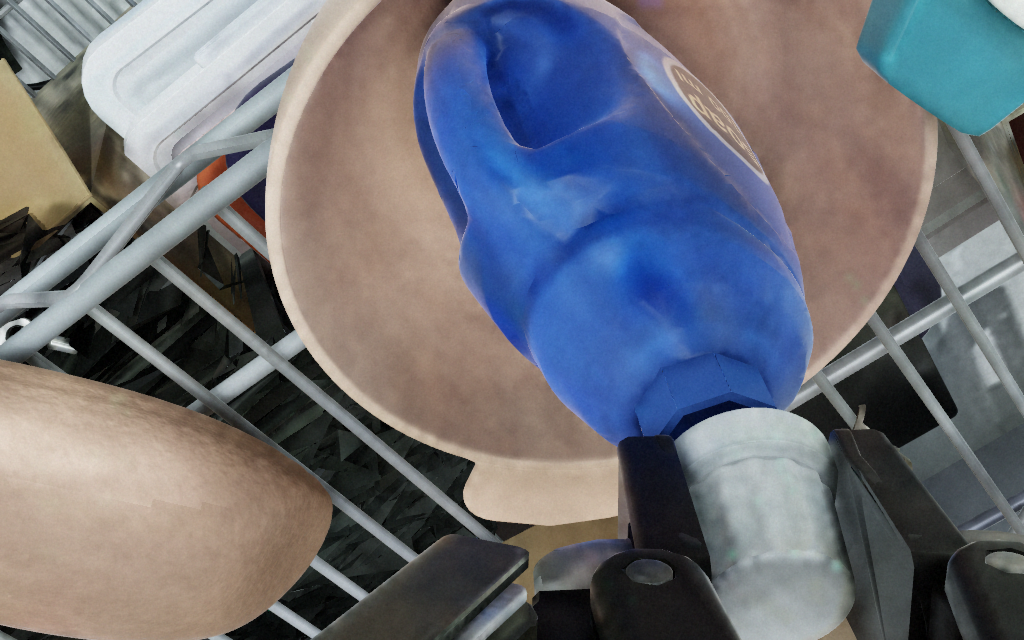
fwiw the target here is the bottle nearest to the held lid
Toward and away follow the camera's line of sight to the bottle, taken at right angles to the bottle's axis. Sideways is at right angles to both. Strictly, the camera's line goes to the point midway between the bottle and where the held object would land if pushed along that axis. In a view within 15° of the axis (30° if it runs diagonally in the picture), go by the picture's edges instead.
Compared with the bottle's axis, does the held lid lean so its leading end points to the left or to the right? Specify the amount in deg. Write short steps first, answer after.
Leading end at (742, 471)
20 mm back along its center line: (772, 585)
If it were straight, that would be at (788, 582)
The difference has a component of 15.9 px to the left
At about 8.03 px/mm, that's 15.9 / 8.03 = 2.0 mm
Its back end leans asin(2.0 / 20) = 6° that way, so its leading end points to the right
Answer: 6° right
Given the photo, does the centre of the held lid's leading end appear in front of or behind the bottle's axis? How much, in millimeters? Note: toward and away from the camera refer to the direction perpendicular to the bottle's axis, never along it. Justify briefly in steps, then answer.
Leading end at (742, 471), bottle at (717, 446)
Gap along the axis ≈ 2.5 mm
Pushed straight on, it lands at (737, 458)
Its miss has a component of 18.3 px away from the viewer
Scale that way ≈ 4.98 px/mm
Offset = 18.3 / 4.98 = 3.7 mm
Answer: 3.7 mm behind
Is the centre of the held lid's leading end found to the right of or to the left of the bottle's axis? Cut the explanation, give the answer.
right
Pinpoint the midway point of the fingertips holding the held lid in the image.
(745, 500)
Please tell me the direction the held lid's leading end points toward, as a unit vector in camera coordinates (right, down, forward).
[-0.04, -0.63, 0.78]
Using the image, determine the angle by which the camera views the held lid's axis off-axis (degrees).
47
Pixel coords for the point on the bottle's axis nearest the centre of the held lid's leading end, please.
(722, 458)
